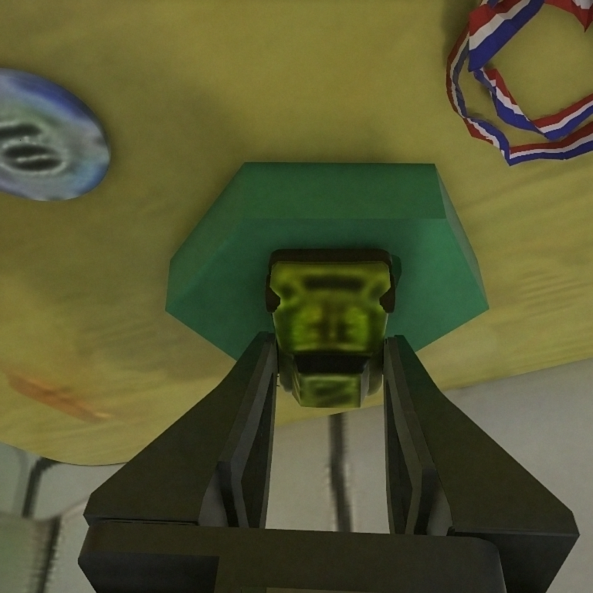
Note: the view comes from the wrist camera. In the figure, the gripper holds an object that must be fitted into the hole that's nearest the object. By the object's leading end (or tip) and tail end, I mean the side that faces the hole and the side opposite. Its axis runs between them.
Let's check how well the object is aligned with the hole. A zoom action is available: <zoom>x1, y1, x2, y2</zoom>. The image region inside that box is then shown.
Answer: <zoom>220, 180, 480, 440</zoom>
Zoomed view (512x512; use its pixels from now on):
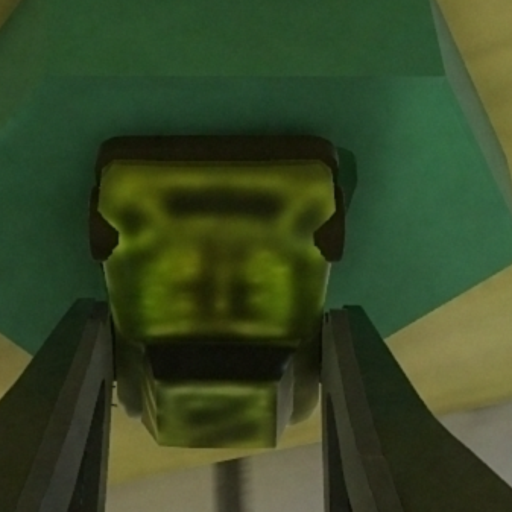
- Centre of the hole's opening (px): (216,259)
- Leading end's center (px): (217,263)
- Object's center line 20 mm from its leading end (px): (216,375)
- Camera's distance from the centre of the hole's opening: 18.2 cm
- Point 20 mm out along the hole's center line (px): (224,374)
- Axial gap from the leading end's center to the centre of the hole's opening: 4.5 mm
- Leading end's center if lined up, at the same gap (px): (217,283)
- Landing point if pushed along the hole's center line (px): (215,238)

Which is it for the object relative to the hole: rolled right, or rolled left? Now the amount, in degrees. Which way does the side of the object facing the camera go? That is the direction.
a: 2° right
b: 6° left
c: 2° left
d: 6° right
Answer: b

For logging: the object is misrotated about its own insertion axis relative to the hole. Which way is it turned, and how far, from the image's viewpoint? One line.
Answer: counterclockwise 6 degrees

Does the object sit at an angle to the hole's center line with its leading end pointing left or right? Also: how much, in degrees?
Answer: Right, 4°

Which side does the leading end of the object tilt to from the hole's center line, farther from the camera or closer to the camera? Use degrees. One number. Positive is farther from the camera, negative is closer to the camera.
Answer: +8

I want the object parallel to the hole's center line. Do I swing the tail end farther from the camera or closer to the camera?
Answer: Farther

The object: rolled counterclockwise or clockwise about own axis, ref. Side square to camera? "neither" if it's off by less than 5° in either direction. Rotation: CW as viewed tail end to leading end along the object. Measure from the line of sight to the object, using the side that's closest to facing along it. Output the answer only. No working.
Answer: neither

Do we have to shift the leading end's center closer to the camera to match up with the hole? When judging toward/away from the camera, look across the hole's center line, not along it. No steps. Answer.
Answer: No
